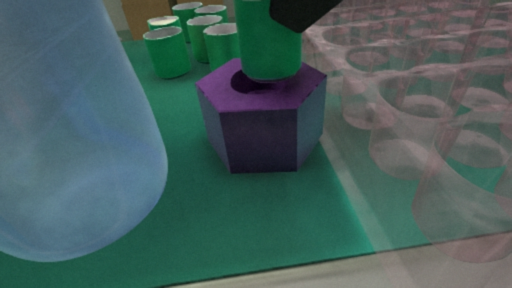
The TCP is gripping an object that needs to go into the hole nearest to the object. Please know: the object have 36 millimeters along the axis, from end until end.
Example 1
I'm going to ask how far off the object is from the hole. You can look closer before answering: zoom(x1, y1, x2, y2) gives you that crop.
zoom(200, 0, 370, 170)
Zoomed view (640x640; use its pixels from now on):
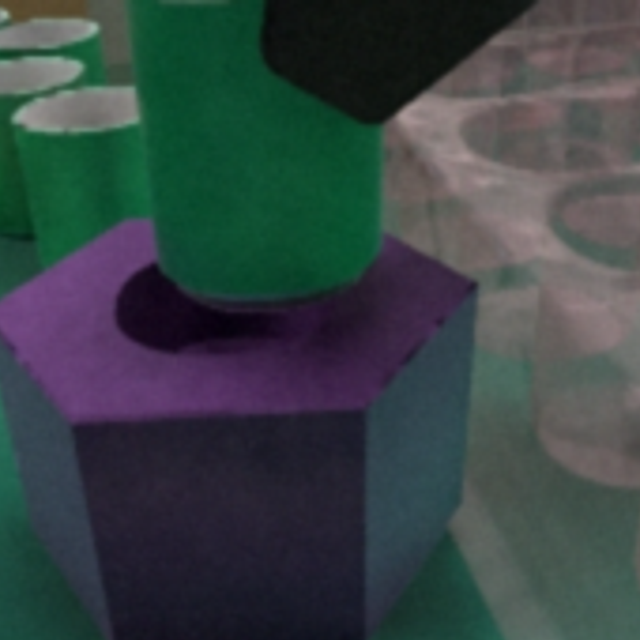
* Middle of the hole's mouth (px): (224, 295)
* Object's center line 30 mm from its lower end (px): (255, 20)
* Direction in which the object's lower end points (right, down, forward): [0.09, 0.77, 0.63]
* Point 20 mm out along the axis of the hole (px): (211, 143)
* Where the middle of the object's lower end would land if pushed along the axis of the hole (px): (271, 298)
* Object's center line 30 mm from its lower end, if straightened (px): (256, 20)
